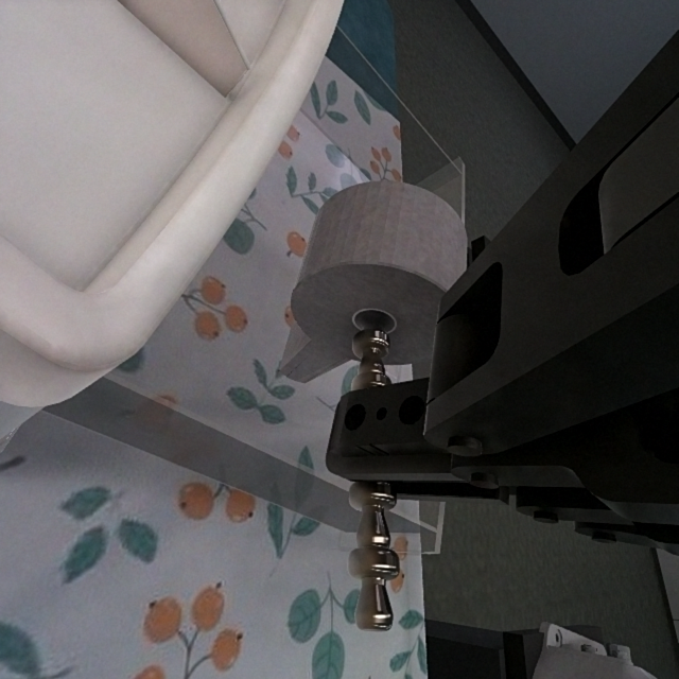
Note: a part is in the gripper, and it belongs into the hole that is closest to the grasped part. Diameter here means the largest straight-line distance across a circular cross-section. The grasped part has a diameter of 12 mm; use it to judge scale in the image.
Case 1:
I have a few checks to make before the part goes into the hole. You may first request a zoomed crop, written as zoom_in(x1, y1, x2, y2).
zoom_in(310, 310, 420, 420)
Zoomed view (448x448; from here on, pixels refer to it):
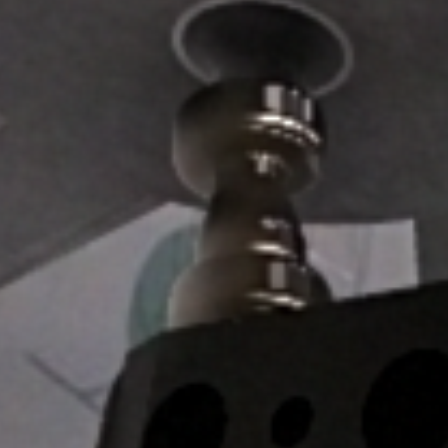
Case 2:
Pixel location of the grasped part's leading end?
(249, 113)
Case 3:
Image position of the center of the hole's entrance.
(262, 50)
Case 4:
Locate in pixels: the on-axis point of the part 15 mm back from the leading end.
(251, 276)
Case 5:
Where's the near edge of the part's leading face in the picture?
(256, 66)
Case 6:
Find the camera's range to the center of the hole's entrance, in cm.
14.3 cm
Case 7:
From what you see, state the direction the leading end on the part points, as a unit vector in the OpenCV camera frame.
[0.04, -0.80, 0.60]
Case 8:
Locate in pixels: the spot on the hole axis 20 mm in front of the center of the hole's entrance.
(223, 276)
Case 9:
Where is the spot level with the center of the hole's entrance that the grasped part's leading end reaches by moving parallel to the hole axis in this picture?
(255, 79)
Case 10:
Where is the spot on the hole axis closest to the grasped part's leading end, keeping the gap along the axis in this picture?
(256, 84)
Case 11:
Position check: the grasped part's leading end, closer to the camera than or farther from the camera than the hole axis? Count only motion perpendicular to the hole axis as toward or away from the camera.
farther
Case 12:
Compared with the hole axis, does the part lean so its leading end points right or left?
left
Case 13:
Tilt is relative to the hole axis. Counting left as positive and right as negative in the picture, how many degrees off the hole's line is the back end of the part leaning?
-8.1°
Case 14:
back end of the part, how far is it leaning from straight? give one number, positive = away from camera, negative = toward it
-5.0°
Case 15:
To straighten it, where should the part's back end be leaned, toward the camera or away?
It should be leaned away from the camera.
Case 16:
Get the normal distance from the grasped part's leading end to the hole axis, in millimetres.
4.2 mm
